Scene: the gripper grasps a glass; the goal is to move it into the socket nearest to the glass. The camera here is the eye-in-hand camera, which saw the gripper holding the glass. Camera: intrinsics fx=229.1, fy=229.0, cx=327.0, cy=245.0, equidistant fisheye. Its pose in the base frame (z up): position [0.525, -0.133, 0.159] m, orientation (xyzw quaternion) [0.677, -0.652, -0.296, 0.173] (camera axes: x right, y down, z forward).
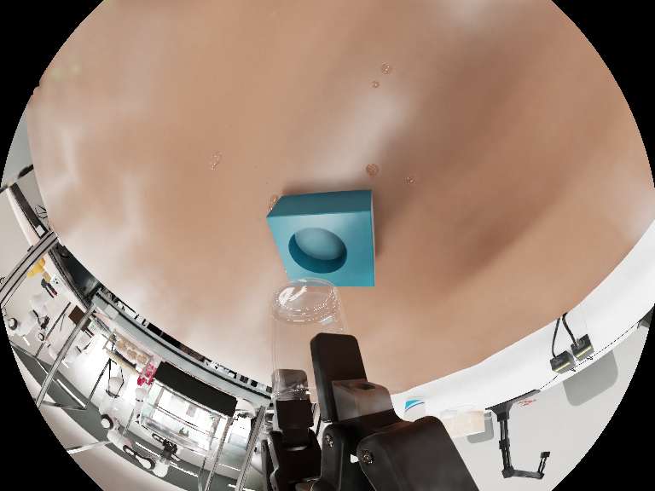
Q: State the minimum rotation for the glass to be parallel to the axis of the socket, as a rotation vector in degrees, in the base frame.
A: [-20, 7, 0]

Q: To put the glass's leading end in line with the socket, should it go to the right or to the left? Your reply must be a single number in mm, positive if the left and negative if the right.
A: 0.0

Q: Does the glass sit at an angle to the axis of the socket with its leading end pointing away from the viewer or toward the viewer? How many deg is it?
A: 1° toward

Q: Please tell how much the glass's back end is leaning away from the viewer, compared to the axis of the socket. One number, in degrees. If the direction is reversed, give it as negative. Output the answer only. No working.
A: 1
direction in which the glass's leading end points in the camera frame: [-0.18, -0.71, 0.68]

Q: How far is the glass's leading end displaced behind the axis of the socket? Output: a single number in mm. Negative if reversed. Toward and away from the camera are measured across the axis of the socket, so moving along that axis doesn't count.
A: 0.0
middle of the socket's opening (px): (317, 252)
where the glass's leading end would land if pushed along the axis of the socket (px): (317, 252)
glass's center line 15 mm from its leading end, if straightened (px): (297, 314)

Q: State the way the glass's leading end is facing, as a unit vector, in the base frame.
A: [0.13, 0.35, -0.93]
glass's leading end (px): (303, 295)

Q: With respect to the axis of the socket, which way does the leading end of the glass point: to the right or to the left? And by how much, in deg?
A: 22° left
